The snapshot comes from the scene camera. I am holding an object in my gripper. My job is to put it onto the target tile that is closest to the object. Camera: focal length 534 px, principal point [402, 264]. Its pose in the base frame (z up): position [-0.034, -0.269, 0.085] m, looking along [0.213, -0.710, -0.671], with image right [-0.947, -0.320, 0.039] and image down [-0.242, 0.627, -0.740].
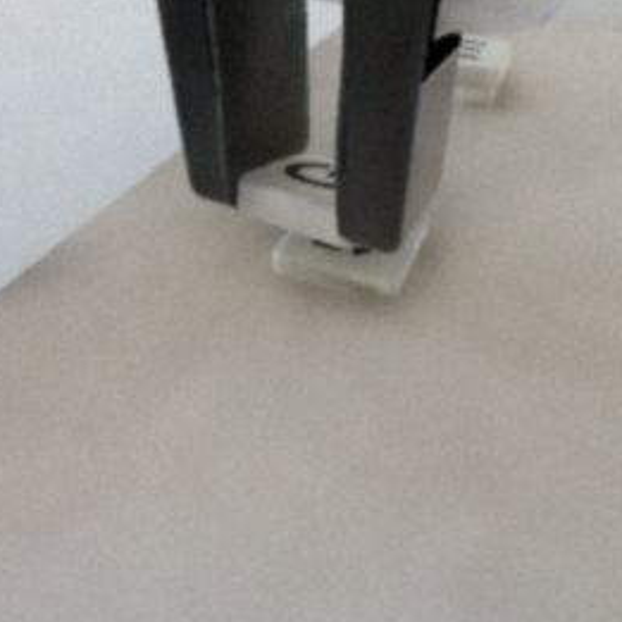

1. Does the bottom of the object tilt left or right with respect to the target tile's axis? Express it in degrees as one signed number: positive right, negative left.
-9.5
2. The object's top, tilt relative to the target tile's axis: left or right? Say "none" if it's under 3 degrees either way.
Right
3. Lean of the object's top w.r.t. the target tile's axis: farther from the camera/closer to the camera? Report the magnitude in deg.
Farther, 16.4 degrees
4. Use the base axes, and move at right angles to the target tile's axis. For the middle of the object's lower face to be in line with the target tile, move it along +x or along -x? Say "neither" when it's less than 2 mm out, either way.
-x
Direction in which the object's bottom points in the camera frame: [-0.17, 0.90, 0.41]
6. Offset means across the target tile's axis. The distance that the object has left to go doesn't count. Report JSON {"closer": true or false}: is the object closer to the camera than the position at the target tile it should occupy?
{"closer": true}
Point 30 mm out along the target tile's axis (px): [348, 28]
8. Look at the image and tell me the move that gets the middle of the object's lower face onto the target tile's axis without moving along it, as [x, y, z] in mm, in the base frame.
[-3.0, -4.4, 0.0]
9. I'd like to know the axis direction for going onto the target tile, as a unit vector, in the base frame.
[0.00, 0.00, -1.00]
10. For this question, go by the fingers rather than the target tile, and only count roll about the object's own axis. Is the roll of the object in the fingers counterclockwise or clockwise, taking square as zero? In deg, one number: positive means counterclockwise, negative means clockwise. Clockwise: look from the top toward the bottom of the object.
-7.6
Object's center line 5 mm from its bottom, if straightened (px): [319, 181]
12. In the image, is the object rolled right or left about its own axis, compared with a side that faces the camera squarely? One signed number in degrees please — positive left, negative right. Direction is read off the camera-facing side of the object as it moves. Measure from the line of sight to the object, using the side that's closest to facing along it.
31.0
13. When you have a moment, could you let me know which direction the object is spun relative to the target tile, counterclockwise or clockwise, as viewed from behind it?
Clockwise
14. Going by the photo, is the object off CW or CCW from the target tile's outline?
It's off 8.4° CW.
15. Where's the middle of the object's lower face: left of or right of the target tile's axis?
Left
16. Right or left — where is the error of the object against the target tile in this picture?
Left
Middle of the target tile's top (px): [354, 229]
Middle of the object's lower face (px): [321, 210]
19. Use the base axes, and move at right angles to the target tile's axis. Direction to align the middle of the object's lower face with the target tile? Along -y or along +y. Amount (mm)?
-y, 4.4 mm
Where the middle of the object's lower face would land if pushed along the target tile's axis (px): [324, 242]
